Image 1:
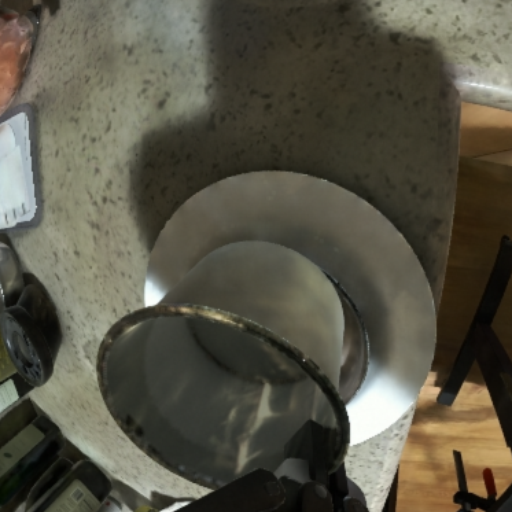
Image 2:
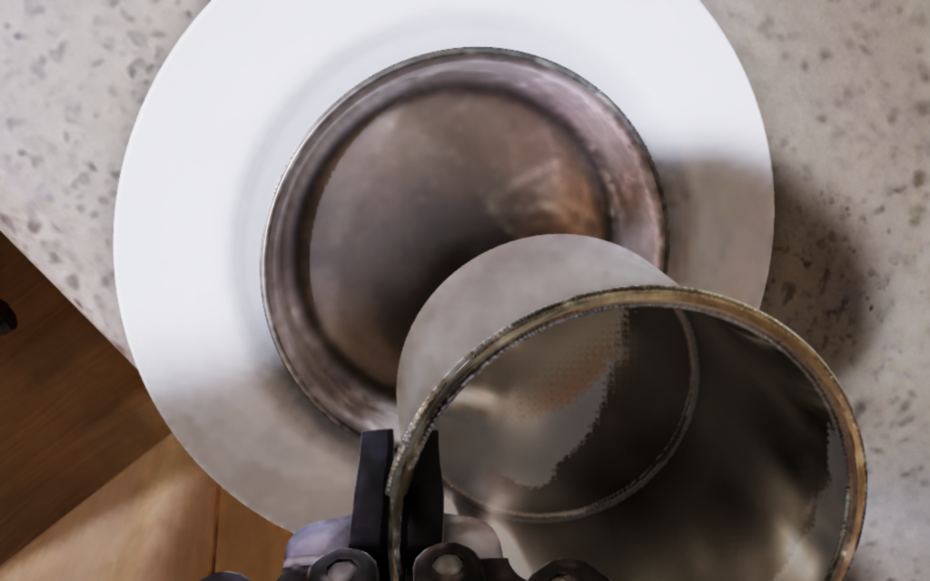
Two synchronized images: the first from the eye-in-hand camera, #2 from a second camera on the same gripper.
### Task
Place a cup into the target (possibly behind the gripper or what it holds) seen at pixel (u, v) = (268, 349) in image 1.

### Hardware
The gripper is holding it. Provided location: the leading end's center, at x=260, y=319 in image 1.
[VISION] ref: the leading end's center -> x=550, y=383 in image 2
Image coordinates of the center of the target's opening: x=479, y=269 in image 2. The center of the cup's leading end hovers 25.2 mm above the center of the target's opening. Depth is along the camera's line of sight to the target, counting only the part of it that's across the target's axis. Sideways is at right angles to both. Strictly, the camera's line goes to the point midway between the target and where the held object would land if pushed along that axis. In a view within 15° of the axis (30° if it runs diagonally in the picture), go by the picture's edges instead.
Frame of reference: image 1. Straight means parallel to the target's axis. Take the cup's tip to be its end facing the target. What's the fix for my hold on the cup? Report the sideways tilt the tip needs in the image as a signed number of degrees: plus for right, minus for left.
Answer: 9°
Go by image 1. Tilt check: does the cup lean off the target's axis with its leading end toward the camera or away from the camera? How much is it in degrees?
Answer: 0°
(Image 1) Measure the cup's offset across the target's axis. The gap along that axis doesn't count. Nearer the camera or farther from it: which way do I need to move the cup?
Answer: Farther from it.
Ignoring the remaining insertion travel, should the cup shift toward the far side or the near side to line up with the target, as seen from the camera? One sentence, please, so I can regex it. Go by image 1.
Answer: It should shift toward the far side.
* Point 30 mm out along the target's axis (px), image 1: x=251, y=373
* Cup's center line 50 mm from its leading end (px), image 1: x=233, y=377
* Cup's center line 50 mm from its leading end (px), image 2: x=594, y=461
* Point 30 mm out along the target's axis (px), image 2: x=509, y=293
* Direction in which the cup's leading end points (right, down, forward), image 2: [-0.10, -0.25, 0.96]
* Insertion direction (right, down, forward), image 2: [-0.26, -0.25, 0.93]
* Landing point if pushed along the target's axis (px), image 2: x=523, y=356
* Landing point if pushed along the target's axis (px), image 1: x=275, y=303
